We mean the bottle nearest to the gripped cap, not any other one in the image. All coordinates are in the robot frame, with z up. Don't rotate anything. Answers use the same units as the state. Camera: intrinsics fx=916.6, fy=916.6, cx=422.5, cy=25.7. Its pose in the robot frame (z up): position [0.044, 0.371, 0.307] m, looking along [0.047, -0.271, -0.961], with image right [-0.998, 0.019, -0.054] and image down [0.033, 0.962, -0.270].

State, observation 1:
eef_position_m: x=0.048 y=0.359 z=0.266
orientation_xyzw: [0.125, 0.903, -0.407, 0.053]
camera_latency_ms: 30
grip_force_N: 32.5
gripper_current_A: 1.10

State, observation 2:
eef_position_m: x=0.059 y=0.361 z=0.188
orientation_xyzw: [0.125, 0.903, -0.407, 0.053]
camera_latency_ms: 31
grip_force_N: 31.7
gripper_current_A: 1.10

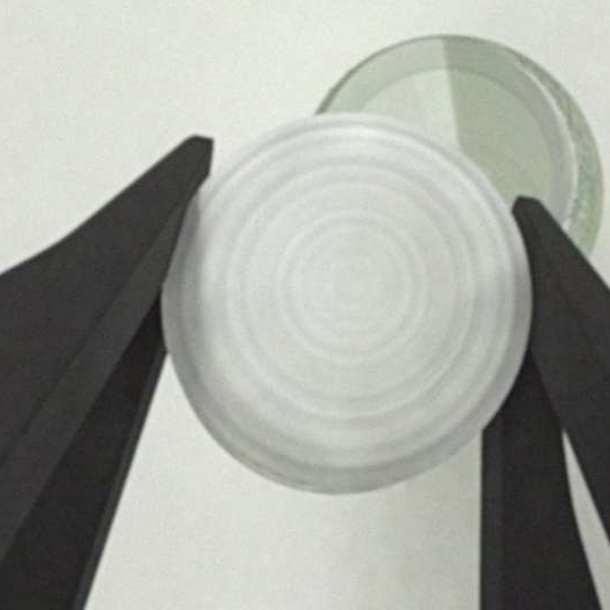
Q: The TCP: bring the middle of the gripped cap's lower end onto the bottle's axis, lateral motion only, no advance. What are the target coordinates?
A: x=0.048 y=0.342 z=0.188
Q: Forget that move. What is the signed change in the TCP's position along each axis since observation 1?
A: x=0.011 y=0.002 z=-0.078
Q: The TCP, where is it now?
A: x=0.059 y=0.361 z=0.188
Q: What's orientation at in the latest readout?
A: [0.125, 0.903, -0.407, 0.053]
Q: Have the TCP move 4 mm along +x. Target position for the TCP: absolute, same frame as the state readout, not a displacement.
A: x=0.063 y=0.361 z=0.188
